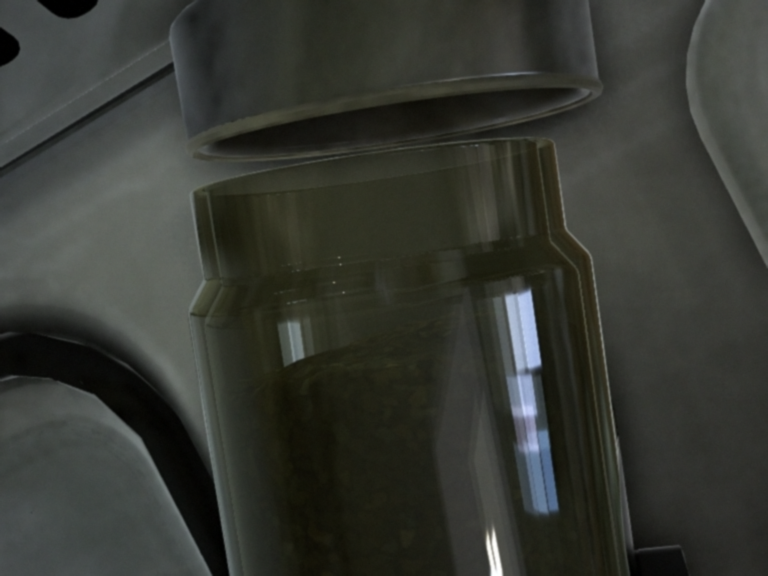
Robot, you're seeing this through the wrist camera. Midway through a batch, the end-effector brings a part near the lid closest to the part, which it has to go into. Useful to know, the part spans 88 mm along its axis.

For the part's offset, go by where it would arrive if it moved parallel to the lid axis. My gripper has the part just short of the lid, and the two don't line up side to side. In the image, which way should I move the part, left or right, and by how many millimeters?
Right, 2.9 mm
